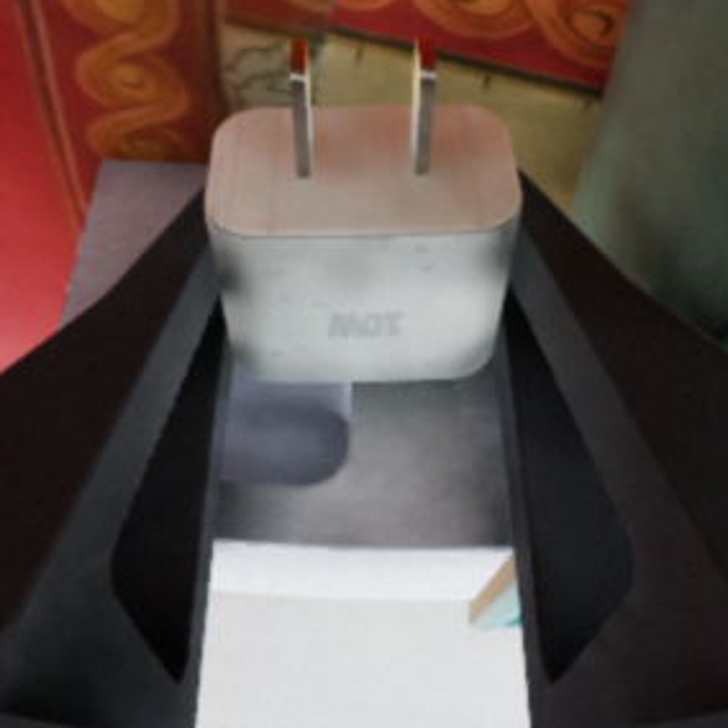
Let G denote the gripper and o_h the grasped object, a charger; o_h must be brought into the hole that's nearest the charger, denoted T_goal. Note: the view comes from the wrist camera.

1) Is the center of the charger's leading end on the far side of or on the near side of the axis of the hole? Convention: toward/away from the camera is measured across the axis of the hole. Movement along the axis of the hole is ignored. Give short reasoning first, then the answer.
Leading end at [362, 321], hole at [219, 406]
Gap along the axis ≈ 5.4 mm
Pushed straight in, it lands at [362, 337]
Its miss has a component of 42.6 px to the far side
Scale that way ≈ 6.48 px/mm
Offset = 42.6 / 6.48 = 6.6 mm
So: Far side

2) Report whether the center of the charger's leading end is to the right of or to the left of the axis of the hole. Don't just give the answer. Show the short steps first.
Leading end at [362, 321], hole at [219, 406]
Gap along the axis ≈ 5.4 mm
Pushed straight in, it lands at [362, 337]
Its miss has a component of 154.5 px right
Scale that way ≈ 7.25 px/mm
Offset = 154.5 / 7.25 = 21.3 mm
So: Right

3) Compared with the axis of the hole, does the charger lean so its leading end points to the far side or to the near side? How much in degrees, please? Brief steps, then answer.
Leading end at [362, 321]
30 mm back along its center line: [362, 166]
If it were straight, that would be at [359, 198]
The difference has a component of 33.4 px to the far side
At about 7.46 px/mm, that's 33.4 / 7.46 = 4.5 mm
Its rear end leans asin(4.5 / 30) = 9° that way, so its leading end points to the near side
So: Near side, 9°

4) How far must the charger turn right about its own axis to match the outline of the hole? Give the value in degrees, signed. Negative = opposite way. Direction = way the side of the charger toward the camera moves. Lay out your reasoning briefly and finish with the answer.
Across its leading end, its midline runs from [235, 322] to [488, 316]
Matched to the hole, that would run from [235, 316] to [489, 322]
So it's rolled about 3° right
So: -3

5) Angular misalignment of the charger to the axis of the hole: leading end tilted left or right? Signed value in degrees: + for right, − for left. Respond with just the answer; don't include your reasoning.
-2

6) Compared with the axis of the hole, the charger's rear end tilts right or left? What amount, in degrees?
Right, 2°

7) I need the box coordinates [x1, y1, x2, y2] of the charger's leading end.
[232, 260, 491, 386]
